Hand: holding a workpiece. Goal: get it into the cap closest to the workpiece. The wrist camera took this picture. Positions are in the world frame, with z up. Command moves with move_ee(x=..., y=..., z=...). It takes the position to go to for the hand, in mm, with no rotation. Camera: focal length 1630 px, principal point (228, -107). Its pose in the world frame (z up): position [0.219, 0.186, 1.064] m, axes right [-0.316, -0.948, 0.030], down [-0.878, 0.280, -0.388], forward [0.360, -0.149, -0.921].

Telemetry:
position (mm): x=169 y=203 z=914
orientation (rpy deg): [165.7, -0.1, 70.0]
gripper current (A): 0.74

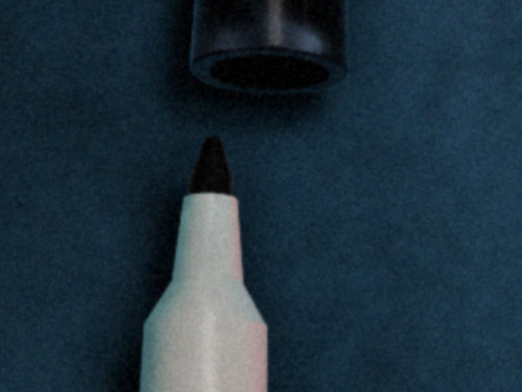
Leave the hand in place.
move_ee(x=169, y=203, z=914)

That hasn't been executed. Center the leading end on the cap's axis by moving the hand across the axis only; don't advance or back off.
move_ee(x=167, y=198, z=910)
